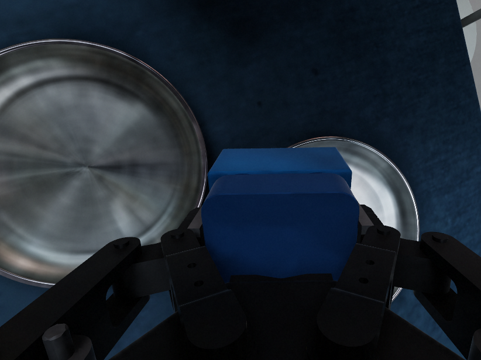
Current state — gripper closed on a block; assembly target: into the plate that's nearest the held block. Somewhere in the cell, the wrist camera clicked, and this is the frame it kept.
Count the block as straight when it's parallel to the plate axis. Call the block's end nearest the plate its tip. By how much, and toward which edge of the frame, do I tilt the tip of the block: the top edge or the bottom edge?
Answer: 18° toward the bottom edge
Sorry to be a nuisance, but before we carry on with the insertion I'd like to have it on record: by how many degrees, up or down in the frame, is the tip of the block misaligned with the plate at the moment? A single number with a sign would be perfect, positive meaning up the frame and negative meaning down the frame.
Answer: +18°
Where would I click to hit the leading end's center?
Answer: (280, 199)
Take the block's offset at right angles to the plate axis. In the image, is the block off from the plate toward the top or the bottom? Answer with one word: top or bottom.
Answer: top
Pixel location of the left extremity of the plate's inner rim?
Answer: (233, 246)
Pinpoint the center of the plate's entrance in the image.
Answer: (332, 239)
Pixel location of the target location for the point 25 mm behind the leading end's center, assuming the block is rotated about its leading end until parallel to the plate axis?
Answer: (292, 206)
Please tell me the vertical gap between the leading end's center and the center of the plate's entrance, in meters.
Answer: 0.0191
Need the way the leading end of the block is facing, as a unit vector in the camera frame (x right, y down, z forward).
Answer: [0.00, -0.37, 0.93]
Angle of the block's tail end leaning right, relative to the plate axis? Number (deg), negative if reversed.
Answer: -13
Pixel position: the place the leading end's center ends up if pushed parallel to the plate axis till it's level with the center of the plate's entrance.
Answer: (273, 195)
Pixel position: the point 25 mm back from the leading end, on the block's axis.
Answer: (280, 221)
